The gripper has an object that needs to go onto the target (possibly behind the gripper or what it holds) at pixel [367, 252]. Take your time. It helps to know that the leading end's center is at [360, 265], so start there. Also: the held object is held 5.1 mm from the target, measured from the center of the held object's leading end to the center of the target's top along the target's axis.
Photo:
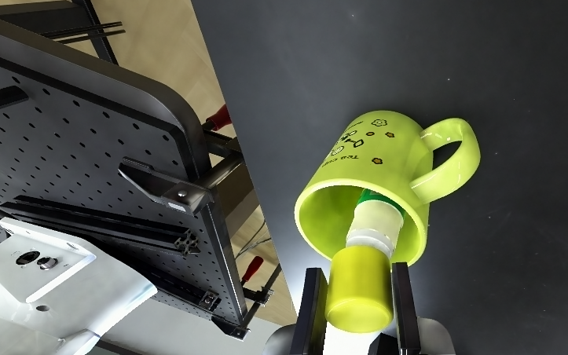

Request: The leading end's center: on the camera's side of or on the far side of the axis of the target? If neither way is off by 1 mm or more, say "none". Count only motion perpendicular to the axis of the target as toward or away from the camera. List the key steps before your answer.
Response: Leading end at [360, 265], target at [367, 252]
Gap along the axis ≈ 5.1 mm
Pushed straight on, it lands at [363, 257]
Its miss has a component of 5.7 px away from the camera
Scale that way ≈ 1.08 px/mm
Offset = 5.7 / 1.08 = 5.3 mm
=> Far side
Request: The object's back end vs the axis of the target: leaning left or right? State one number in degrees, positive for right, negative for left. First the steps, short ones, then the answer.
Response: Leading end at [360, 265]
20 mm back along its center line: [359, 299]
If it were straight, that would be at [349, 300]
The difference has a component of 9.5 px right
At about 2.15 px/mm, that's 9.5 / 2.15 = 4.4 mm
Its back end leans asin(4.4 / 20) = 13° that way, so its leading end points left
=> 13
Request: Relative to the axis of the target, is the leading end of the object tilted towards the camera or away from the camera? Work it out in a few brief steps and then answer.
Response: If it were straight, the object would be seen about 58° from end-on
It's seen about 52° from end-on
Its back end leans 58 - 52 = 6° towards the camera, so its leading end points away from the camera
=> Away
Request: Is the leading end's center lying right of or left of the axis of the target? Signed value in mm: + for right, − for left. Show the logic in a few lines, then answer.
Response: Leading end at [360, 265], target at [367, 252]
Gap along the axis ≈ 5.1 mm
Pushed straight on, it lands at [363, 257]
Its miss has a component of 3.1 px left
Scale that way ≈ 1.89 px/mm
Offset = 3.1 / 1.89 = 1.6 mm
=> -1.6
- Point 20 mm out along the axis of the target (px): [357, 286]
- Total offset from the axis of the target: 5.5 mm
